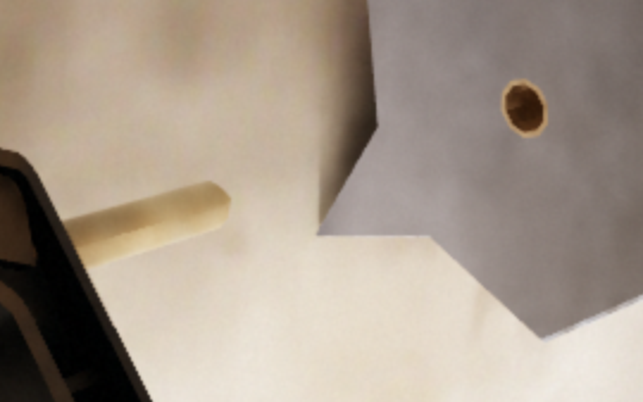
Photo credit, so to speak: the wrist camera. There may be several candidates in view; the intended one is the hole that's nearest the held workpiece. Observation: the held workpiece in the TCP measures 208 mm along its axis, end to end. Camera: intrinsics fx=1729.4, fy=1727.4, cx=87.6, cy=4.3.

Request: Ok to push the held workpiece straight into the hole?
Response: No. Tilt the held workpiece's rear end 15° away from the viewer, pivoting on its leading end. Move the held workpiece 4.1 mm away from the viewer. Then guide it straight in.
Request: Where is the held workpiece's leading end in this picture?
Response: (231, 198)
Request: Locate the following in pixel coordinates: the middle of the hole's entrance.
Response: (524, 108)
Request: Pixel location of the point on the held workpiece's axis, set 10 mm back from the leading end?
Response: (152, 221)
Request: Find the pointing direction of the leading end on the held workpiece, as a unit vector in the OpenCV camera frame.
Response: [0.65, -0.09, 0.75]
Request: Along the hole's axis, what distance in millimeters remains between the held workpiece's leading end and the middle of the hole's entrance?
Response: 39.4 mm
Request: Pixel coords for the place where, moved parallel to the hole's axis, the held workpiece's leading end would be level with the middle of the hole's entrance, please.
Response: (556, 99)
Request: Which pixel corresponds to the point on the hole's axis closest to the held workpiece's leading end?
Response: (202, 206)
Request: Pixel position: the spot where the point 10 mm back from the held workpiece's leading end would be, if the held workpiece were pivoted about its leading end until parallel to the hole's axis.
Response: (131, 228)
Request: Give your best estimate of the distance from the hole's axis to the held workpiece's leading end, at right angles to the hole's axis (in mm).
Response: 4.1
